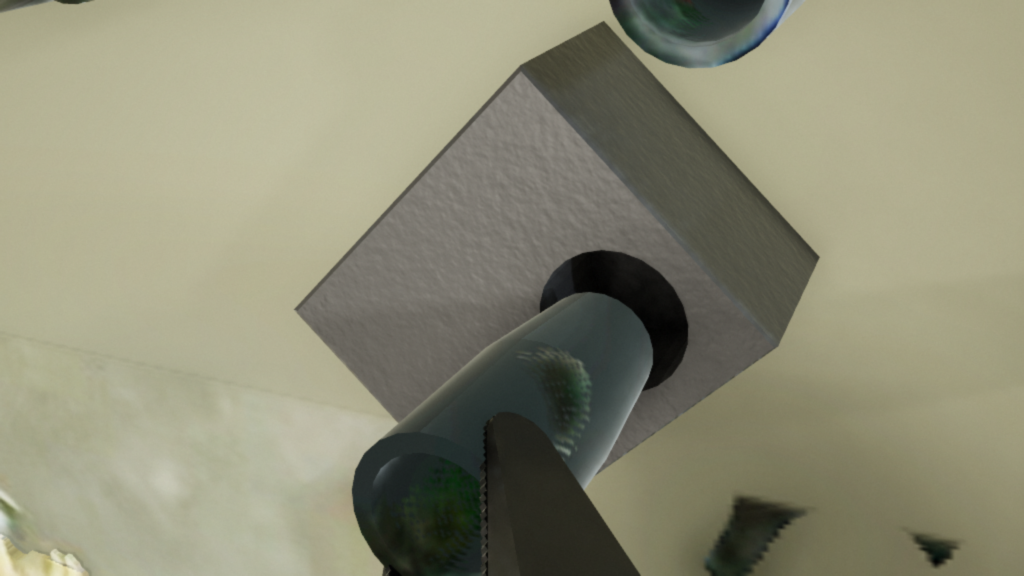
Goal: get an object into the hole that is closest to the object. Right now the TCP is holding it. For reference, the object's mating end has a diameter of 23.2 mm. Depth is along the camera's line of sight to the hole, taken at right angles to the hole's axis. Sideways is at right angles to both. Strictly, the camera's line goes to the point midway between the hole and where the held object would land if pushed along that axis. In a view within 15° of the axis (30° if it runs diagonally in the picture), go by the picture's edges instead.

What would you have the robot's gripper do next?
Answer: Tilt the object's rear end 2 degrees to the right, pivoting on its leading end. Shift the object 3.3 mm toward the viewer. Then push it straight in.
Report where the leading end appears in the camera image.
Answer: (596, 347)
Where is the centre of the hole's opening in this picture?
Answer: (611, 323)
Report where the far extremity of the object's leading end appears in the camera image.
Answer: (565, 386)
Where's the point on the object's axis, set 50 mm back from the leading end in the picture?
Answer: (445, 513)
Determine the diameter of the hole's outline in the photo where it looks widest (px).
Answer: 157 px
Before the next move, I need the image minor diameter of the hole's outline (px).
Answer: 134 px
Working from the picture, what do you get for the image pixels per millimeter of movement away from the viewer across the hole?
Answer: 5.4
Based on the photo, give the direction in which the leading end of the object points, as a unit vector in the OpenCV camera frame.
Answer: [0.43, -0.35, 0.83]
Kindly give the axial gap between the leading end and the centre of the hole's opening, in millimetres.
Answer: 3.2 mm
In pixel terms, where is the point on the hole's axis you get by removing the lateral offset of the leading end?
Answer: (605, 331)
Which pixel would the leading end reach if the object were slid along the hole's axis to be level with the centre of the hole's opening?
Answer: (603, 339)
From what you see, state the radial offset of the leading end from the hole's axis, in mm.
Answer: 3.4 mm
